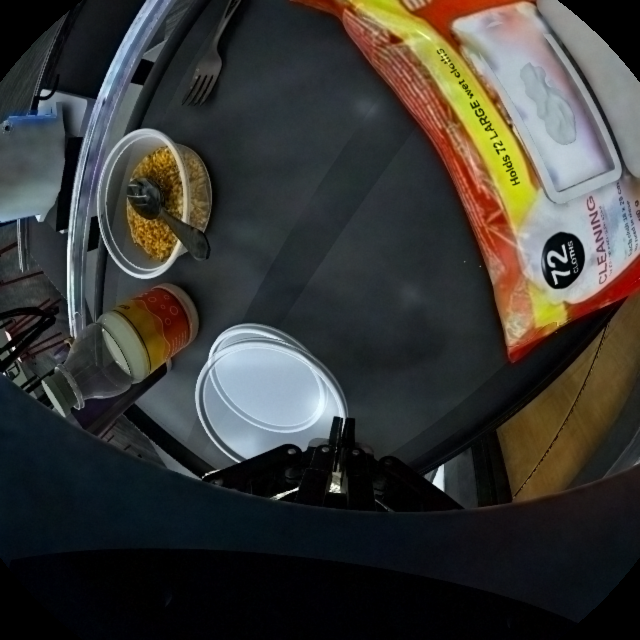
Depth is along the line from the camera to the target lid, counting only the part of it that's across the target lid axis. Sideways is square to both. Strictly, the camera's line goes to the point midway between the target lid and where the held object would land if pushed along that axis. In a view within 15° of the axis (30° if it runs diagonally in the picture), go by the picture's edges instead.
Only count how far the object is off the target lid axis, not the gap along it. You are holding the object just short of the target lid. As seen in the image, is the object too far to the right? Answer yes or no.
Yes

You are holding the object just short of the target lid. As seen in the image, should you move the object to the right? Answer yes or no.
No

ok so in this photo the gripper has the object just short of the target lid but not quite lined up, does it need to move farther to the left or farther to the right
farther to the left

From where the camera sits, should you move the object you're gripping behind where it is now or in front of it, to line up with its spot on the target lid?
Behind

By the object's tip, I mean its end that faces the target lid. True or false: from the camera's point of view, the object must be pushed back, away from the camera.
True

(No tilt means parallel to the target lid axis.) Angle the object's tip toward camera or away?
toward

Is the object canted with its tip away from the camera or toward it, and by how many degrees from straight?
Tip away from the camera, 15°
